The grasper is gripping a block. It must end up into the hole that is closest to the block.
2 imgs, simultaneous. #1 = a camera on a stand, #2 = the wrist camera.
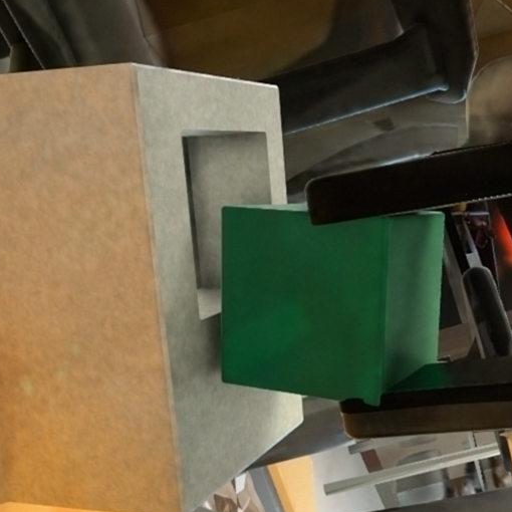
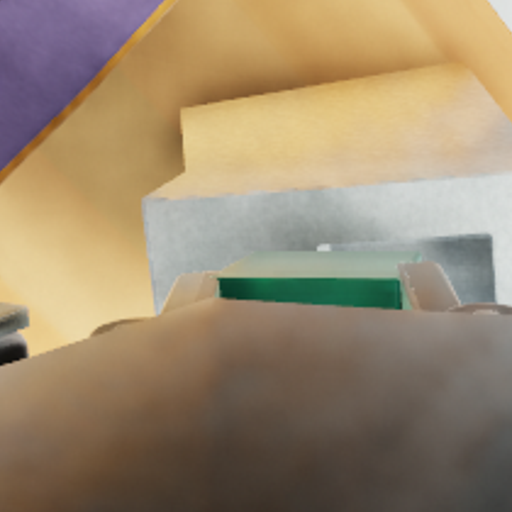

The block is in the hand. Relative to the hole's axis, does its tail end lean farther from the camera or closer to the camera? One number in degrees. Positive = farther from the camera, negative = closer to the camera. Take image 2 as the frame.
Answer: -2
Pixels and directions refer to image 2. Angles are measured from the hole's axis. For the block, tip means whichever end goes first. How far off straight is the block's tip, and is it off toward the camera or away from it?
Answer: 2°, away from the camera
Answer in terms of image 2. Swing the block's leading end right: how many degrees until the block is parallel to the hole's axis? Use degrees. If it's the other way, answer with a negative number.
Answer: -5
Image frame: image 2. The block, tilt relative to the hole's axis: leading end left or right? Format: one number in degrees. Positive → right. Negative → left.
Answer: 5
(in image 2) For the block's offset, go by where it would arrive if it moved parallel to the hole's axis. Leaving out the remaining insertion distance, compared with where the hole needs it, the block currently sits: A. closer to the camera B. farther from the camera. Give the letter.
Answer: B
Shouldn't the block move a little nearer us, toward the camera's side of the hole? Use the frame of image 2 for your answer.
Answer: Yes
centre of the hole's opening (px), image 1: (235, 218)
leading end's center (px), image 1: (264, 286)
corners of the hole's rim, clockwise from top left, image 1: (180, 128), (266, 131), (278, 289), (200, 320)
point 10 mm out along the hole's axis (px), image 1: (286, 217)
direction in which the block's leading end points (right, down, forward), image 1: [-0.94, -0.10, 0.33]
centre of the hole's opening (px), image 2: (411, 322)
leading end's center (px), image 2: (339, 332)
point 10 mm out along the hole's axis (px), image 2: (408, 338)
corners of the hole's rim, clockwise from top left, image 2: (316, 245), (492, 232), (503, 396), (332, 407)
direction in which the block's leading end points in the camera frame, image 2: [0.17, -0.07, 0.98]
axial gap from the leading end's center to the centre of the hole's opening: 4.7 mm
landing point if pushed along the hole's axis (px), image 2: (342, 325)
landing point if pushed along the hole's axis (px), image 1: (240, 286)
